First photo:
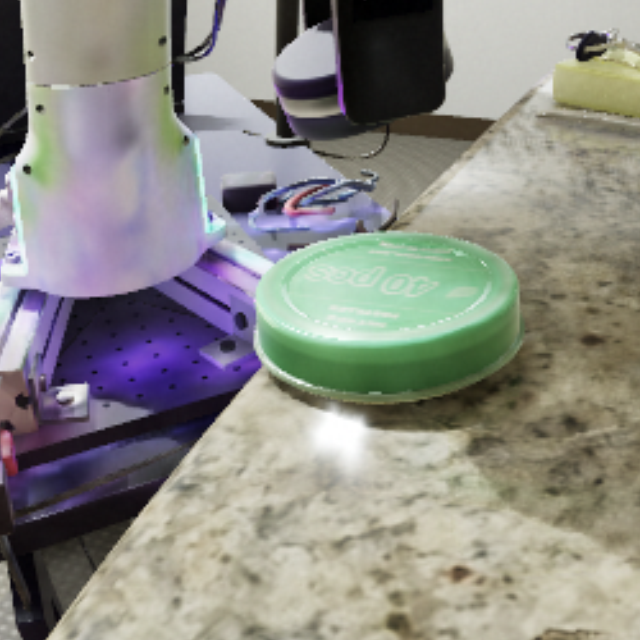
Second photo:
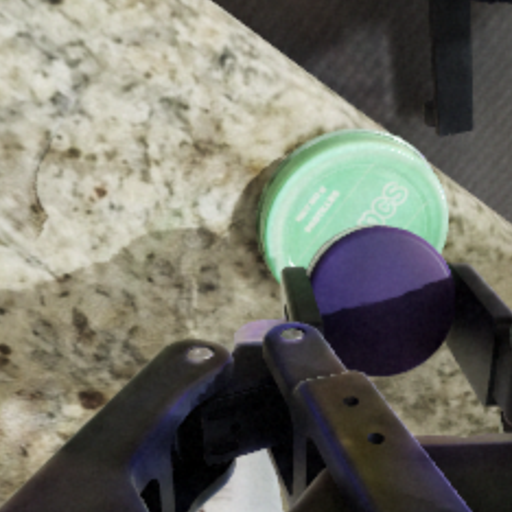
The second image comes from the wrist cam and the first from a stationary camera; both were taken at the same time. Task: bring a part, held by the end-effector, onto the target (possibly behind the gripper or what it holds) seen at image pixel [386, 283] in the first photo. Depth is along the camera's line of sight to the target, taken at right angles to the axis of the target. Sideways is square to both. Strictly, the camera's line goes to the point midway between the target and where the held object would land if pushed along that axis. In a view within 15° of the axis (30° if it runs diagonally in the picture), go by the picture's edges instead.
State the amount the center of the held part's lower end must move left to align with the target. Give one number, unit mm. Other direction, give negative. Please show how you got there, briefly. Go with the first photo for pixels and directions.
Leading end at (371, 92), target at (386, 283)
Gap along the axis ≈ 51.6 mm
Pushed straight on, it lands at (376, 302)
Its miss has a component of 11.3 px left
Scale that way ≈ 3.9 px/mm
Offset = 11.3 / 3.9 = 2.9 mm
Final answer: -2.9
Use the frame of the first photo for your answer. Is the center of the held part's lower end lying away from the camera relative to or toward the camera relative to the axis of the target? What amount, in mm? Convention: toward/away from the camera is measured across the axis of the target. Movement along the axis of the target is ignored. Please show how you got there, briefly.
The first photo: leading end at (371, 92), target at (386, 283)
The second photo: leading end at (371, 294), target at (358, 234)
Let g be the gap along the axis, d the offset away from the first photo's camera, and s the offset to the right in the first photo
s ≈ -2.9 mm
In the first photo it looks 42.4 mm out along the axis: 0.91 g + 0.41 d = 42.4
In the second photo it looks -5.7 mm across the axis (right is positive): 0.7 d - 0.72 s = -5.7
Solving: g = 51.6 mm, d = -11.1 mm
Final answer: toward, 11.1 mm
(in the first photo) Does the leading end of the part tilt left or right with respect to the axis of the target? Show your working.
Leading end at (371, 92)
10 mm back along its center line: (357, 53)
If it were straight, that would be at (372, 48)
The difference has a component of 14.8 px left
At about 4.4 px/mm, that's 14.8 / 4.4 = 3.4 mm
Its tail end leans asin(3.4 / 10) = 20° that way, so its leading end points right
Final answer: right
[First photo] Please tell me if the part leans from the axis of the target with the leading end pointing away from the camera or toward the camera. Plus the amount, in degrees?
away, 11°
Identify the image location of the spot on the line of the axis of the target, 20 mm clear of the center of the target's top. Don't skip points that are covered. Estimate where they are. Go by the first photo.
(384, 208)
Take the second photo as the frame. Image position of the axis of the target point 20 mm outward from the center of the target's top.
(373, 259)
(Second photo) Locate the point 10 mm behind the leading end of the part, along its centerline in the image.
(378, 300)
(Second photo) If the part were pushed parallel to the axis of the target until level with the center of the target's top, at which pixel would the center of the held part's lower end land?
(331, 222)
